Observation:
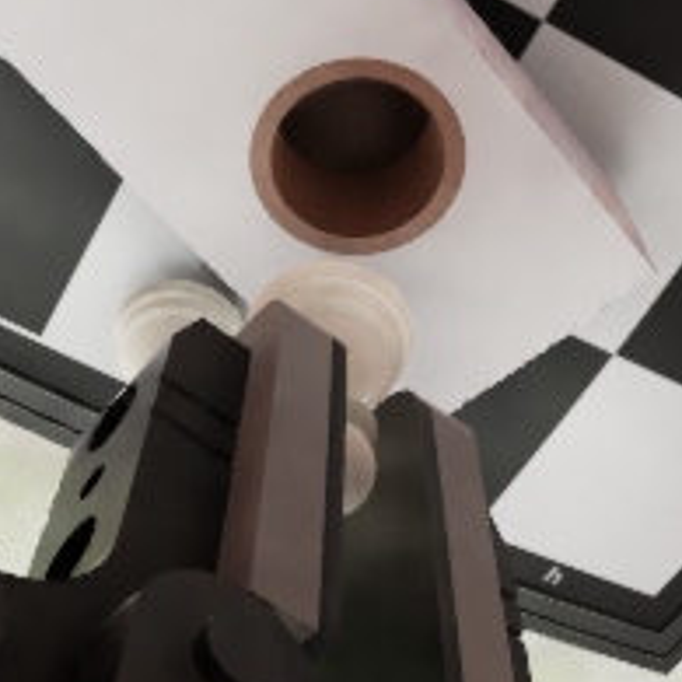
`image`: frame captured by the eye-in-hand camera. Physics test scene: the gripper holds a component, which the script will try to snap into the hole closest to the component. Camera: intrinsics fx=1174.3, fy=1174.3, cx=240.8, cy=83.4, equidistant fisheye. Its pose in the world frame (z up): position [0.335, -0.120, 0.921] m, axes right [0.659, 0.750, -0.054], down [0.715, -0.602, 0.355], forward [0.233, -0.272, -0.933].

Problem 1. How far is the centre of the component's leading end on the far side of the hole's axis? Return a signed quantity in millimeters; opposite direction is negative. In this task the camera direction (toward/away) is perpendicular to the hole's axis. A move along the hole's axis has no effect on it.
11.5
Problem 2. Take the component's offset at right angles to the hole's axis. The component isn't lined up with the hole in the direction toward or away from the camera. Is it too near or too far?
Too far
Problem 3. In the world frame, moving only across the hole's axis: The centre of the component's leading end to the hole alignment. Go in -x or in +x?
-x
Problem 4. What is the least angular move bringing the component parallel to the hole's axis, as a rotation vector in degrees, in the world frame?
[-1, 1, 0]
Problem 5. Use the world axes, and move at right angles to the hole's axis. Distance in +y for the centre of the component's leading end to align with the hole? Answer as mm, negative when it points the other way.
9.9
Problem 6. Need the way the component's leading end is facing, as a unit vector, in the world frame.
[0.02, 0.01, -1.00]
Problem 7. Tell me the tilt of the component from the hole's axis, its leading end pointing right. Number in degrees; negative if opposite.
1
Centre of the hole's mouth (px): (358, 160)
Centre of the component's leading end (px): (328, 328)
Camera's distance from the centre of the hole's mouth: 12.1 cm
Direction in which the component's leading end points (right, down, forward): [0.08, -0.35, 0.93]
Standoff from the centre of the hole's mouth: 13.6 mm
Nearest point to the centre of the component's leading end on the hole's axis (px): (363, 221)
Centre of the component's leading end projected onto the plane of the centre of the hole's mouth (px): (327, 260)
